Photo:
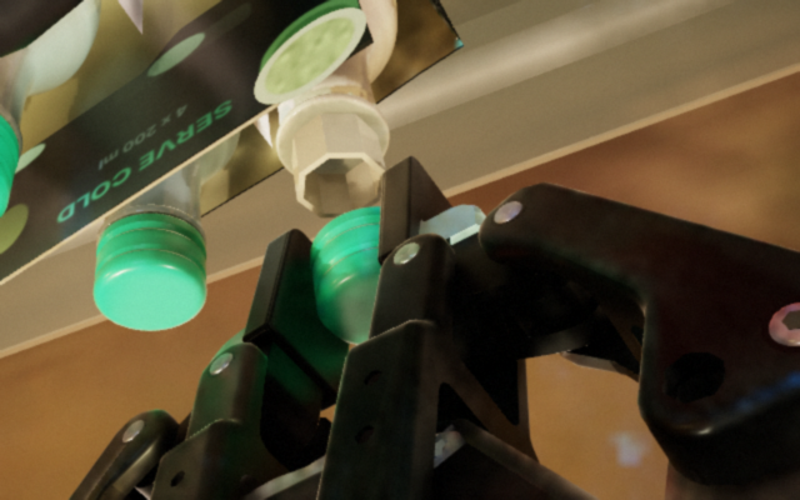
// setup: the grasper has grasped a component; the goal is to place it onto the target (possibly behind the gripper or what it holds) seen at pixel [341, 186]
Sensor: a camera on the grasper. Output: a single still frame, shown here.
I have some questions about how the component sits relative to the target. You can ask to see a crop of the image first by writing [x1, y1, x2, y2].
[260, 120, 510, 370]
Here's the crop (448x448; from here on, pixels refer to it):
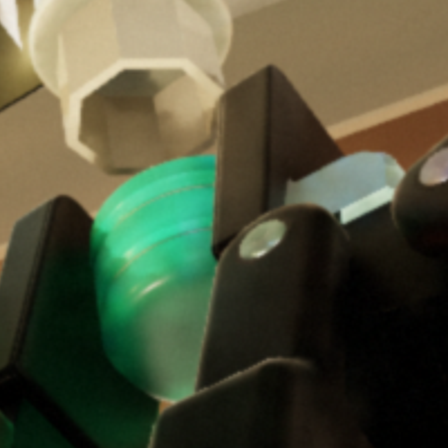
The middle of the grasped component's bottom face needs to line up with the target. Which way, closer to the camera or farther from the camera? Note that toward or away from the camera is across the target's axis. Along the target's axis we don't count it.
Closer
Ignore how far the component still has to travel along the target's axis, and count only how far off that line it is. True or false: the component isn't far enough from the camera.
False
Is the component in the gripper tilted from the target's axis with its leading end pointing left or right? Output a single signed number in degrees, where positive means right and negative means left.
0
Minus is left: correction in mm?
-3.1 mm
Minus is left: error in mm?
3.1 mm
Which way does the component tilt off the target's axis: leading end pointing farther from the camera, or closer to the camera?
Farther
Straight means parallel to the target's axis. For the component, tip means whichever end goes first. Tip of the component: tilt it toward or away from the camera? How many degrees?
Toward, 3°
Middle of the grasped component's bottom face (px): (196, 233)
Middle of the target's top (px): (146, 119)
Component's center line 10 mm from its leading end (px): (209, 295)
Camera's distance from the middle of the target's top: 16.9 cm
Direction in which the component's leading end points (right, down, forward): [-0.17, -0.70, 0.69]
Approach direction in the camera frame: [-0.18, -0.73, 0.66]
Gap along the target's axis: 14.0 mm
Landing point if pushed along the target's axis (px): (179, 151)
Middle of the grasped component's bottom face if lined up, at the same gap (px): (162, 201)
